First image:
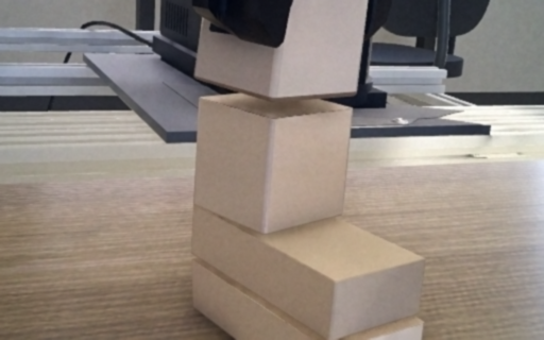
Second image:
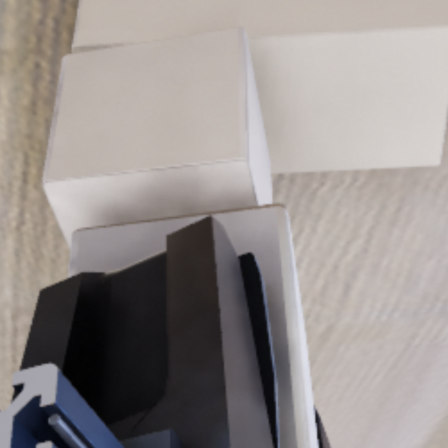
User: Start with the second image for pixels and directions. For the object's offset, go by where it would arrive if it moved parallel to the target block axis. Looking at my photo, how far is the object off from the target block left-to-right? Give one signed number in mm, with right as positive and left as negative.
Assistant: +4 mm
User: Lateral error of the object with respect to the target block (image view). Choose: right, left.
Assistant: Right
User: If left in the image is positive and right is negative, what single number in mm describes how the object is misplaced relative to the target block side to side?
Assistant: -4 mm
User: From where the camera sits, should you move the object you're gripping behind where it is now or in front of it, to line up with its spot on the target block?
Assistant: In front
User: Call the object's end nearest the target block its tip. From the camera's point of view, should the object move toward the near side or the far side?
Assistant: Toward the near side.
